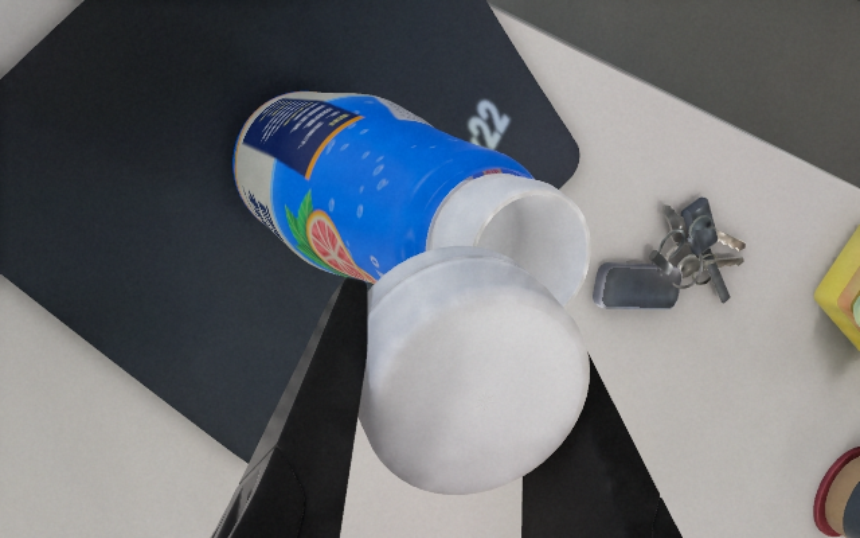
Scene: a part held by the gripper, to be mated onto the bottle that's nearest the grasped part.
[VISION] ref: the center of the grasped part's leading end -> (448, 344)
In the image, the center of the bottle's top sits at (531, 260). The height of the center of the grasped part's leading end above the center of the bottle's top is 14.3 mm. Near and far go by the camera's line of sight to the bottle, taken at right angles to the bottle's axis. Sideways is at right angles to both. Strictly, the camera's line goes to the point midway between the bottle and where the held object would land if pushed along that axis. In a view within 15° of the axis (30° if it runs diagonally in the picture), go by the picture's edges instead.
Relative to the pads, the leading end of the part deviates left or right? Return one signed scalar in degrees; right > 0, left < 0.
-1

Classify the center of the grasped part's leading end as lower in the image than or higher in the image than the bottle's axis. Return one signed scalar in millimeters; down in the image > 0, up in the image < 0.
23.4

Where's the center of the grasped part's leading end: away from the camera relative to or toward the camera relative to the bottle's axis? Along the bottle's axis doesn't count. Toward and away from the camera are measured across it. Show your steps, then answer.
Leading end at (448, 344), bottle at (531, 260)
Gap along the axis ≈ 14.3 mm
Pushed straight on, it lands at (418, 321)
Its miss has a component of 67.5 px toward the camera
Scale that way ≈ 3.91 px/mm
Offset = 67.5 / 3.91 = 17.3 mm
=> toward

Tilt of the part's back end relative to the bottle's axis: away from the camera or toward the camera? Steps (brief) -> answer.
Leading end at (448, 344)
20 mm back along its center line: (484, 400)
If it were straight, that would be at (501, 385)
The difference has a component of 6.3 px toward the camera
At about 4.86 px/mm, that's 6.3 / 4.86 = 1.3 mm
Its back end leans asin(1.3 / 20) = 4° that way, so its leading end points away from the camera
=> toward
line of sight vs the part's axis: 33 deg
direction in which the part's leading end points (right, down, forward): [-0.27, -0.36, 0.89]
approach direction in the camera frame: [-0.41, -0.24, 0.88]
